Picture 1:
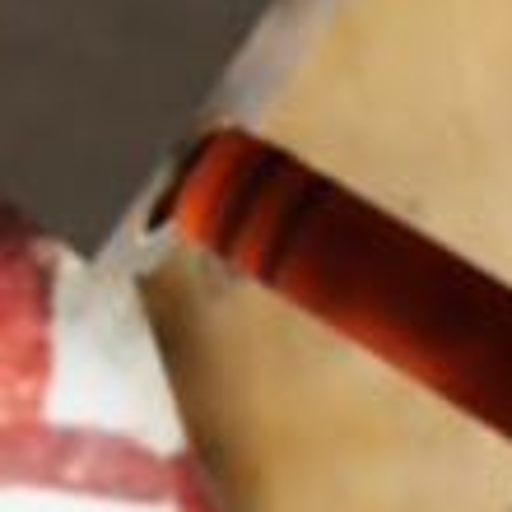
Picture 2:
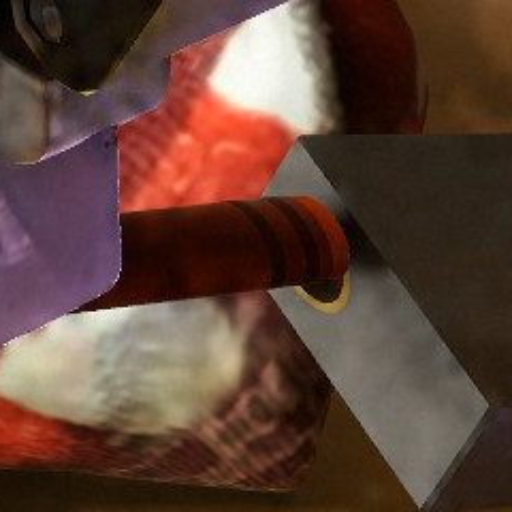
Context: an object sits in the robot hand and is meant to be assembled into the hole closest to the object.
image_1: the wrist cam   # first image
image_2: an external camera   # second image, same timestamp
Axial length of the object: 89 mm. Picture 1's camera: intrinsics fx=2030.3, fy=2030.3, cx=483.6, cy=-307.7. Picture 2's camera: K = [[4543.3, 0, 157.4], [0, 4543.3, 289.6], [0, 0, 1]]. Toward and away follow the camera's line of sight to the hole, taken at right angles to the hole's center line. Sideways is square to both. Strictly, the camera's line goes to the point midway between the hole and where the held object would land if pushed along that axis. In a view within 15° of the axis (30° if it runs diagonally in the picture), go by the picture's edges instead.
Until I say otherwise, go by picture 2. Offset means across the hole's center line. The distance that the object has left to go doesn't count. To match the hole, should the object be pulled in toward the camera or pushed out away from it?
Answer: Pushed out
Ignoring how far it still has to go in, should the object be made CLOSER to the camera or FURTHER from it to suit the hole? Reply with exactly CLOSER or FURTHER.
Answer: FURTHER
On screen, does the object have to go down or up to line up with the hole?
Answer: Down
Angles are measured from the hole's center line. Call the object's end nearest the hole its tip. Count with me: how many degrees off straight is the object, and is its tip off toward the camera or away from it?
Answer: 4 degrees, away from the camera.
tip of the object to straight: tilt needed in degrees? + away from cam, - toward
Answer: -4°
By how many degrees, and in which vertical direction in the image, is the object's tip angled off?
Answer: 3° up
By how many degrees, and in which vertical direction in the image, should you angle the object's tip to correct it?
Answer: 3° down
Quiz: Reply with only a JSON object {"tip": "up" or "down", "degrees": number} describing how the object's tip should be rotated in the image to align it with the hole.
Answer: {"tip": "down", "degrees": 3}
